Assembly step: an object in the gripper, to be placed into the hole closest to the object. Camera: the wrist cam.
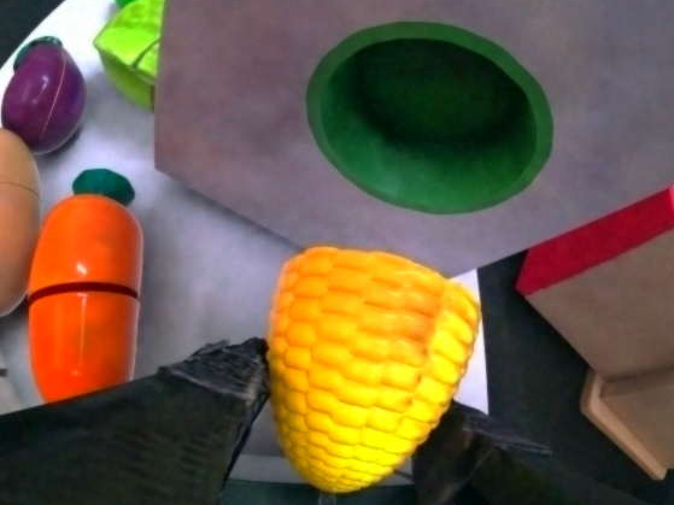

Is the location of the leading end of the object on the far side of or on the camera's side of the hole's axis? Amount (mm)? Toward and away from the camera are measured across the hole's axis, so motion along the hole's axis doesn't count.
22.2 mm to the far side
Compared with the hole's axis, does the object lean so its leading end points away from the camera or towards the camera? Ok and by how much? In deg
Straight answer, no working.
1 degree away
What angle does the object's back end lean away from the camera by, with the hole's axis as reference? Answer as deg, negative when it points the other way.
-1
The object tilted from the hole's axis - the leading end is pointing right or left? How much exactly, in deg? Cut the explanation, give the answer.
1 degree left
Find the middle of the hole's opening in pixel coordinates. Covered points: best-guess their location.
(425, 134)
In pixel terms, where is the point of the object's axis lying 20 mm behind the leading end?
(353, 397)
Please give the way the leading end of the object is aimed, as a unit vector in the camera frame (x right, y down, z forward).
[0.25, -0.85, 0.46]
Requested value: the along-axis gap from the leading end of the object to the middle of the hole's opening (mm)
25.9
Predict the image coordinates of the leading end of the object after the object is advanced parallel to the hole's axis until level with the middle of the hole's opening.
(405, 204)
